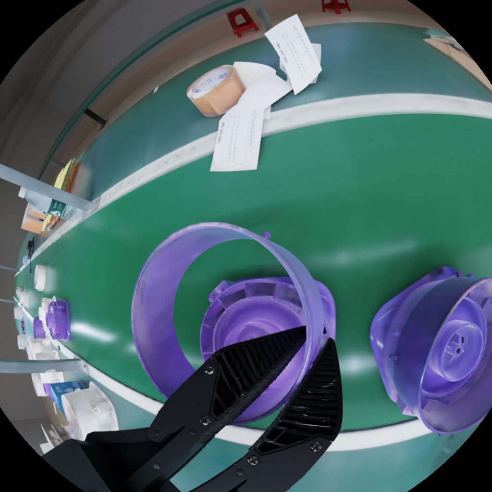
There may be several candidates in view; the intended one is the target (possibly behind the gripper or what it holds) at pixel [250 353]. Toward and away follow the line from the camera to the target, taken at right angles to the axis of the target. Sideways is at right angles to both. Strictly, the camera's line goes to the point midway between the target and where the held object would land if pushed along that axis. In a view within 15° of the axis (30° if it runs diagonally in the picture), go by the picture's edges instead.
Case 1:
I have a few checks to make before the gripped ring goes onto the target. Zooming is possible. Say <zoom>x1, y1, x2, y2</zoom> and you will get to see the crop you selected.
<zoom>100, 160, 380, 440</zoom>
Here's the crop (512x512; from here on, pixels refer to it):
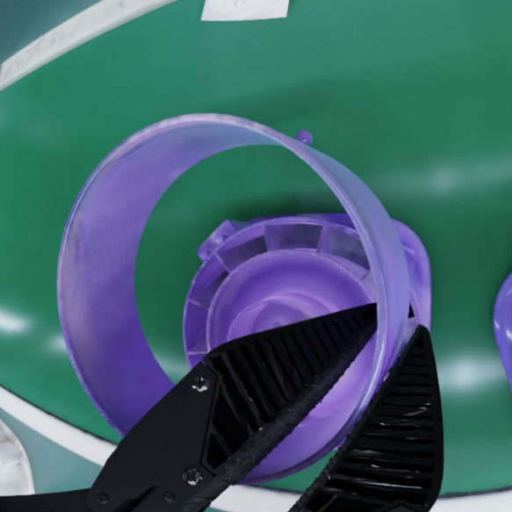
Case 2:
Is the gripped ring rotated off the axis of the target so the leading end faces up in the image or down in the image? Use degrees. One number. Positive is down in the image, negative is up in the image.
-0.8
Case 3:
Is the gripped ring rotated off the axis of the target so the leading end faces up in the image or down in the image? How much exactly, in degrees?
Up, 0.8°
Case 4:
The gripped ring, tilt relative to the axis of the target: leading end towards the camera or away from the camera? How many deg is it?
Away, 0.2°
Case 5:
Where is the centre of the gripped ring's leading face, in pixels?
(247, 292)
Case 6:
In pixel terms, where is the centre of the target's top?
(275, 353)
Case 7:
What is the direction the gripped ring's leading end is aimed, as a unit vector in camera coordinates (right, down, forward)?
[0.38, 0.21, 0.90]
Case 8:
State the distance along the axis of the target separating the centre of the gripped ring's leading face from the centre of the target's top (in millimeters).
16.3 mm
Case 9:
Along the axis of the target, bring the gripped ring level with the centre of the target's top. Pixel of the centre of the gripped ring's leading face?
(263, 288)
